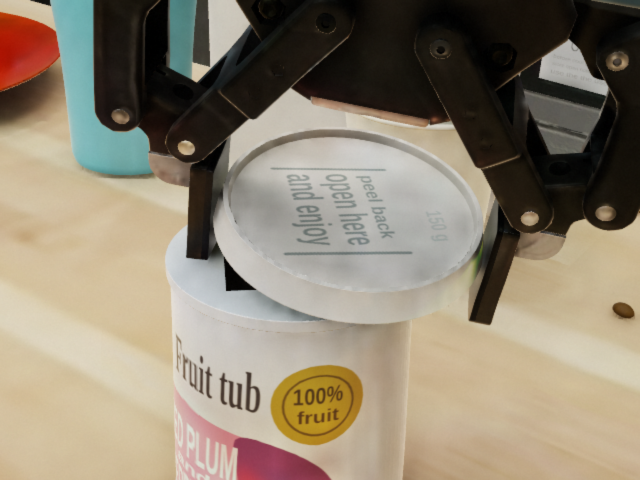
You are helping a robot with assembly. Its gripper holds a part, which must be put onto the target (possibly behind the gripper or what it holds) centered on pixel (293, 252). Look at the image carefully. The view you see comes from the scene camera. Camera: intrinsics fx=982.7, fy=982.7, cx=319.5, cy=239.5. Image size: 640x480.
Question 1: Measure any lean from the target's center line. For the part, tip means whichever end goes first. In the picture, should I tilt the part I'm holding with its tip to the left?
No
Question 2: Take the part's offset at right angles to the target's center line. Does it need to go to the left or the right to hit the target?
left
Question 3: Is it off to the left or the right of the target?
right
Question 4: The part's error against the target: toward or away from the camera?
Toward
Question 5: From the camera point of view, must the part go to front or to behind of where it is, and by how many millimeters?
To behind, 1.8 mm
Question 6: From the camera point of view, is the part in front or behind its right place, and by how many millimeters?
In front, 1.8 mm
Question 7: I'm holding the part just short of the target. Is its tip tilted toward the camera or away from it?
Away from the camera.
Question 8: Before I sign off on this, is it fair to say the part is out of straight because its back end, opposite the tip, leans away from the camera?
No
